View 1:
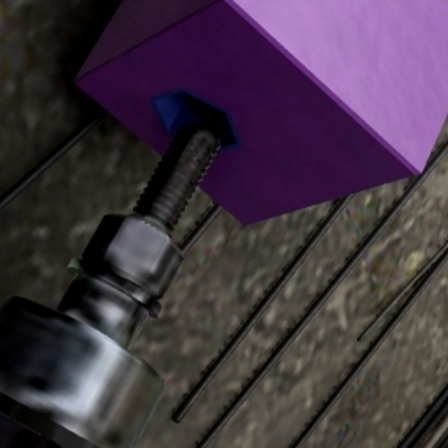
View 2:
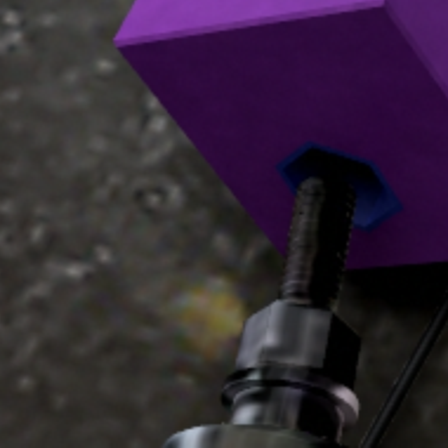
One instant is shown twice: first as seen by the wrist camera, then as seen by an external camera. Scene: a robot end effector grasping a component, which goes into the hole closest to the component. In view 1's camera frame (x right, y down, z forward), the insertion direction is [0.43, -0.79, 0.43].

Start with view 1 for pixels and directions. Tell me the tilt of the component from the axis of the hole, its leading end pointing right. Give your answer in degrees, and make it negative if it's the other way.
0
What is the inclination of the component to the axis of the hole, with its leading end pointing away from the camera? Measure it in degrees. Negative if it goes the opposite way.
-15
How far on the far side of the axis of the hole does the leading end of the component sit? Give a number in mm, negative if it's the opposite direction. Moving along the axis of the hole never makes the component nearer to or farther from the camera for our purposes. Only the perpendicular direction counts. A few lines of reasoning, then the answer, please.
View 1: leading end at (202, 131), hole at (195, 122)
View 2: leading end at (328, 186), hole at (338, 187)
Let g be the gap along the axis, d the offset away from view 1's camera, and s the offset to the right in view 1
s ≈ 1.7 mm
In view 1 it looks 0.8 mm out along the axis: 0.85 g + 0.52 d = 0.8
In view 2 it looks -1.2 mm across the axis (right is positive): 0.94 d + 0.35 s = -1.2
Solving: g = 2.1 mm, d = -1.9 mm
Answer: -1.9
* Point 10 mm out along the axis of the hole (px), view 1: (170, 169)
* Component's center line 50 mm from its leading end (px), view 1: (51, 404)
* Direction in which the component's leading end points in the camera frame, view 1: [0.48, -0.86, 0.19]
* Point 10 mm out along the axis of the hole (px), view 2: (310, 248)
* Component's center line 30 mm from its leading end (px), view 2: (289, 407)
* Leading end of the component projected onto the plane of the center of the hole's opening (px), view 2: (334, 173)
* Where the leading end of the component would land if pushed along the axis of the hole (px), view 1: (207, 121)
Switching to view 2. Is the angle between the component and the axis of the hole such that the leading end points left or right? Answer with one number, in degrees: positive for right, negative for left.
-14
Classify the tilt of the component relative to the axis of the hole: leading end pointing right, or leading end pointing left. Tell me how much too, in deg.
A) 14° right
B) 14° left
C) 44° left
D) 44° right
B
